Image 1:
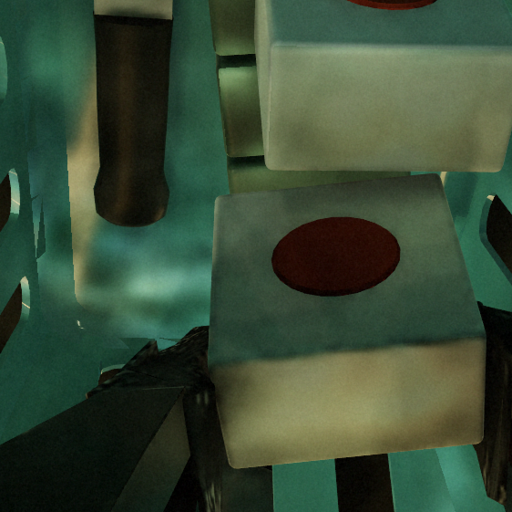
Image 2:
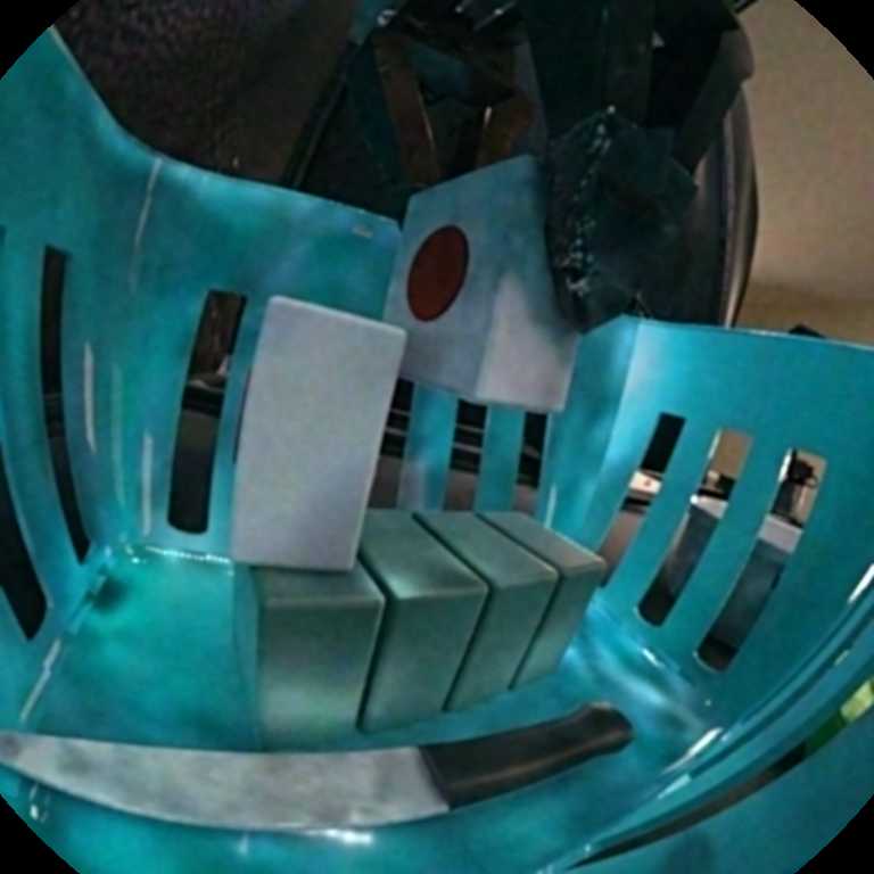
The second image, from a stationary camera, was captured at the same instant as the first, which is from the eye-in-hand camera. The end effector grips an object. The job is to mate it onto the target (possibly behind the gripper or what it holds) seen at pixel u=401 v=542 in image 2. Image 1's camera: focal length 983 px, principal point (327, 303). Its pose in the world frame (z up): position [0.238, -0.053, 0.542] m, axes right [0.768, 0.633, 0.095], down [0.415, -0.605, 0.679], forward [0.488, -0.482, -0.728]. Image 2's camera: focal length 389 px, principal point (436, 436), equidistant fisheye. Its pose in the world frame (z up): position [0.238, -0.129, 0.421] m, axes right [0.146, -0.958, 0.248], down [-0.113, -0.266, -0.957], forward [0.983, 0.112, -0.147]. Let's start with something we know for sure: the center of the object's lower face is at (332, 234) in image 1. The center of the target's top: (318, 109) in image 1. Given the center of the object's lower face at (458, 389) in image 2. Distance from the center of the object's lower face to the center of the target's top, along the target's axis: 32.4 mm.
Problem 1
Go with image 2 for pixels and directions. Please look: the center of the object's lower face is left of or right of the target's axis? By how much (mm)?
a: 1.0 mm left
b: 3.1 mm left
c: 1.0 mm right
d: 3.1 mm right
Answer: d
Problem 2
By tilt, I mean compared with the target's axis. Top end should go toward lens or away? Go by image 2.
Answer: away
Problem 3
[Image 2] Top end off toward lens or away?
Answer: toward
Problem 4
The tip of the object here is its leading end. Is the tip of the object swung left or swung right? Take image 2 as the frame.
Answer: It's swung right.
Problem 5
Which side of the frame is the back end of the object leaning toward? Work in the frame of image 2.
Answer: Left
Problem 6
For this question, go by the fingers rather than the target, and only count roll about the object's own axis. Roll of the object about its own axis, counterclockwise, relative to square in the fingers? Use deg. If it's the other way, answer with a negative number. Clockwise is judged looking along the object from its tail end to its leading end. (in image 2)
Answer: +2
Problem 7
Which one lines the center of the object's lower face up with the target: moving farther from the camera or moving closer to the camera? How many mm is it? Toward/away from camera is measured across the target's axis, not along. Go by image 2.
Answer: 1.2 mm closer
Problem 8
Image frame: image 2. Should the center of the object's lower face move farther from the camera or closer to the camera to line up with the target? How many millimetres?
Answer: 1.2 mm closer
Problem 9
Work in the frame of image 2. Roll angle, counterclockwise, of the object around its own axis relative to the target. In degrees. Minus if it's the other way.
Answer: +3
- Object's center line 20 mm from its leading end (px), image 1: (341, 313)
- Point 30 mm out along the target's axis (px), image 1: (334, 209)
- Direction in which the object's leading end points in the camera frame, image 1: [-0.06, -0.63, 0.78]
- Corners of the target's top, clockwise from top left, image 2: (329, 505), (404, 508), (492, 585), (398, 597)
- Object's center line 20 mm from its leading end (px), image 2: (480, 286)
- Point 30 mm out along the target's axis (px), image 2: (439, 397)
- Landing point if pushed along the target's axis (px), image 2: (417, 544)
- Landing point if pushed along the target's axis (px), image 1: (314, 124)
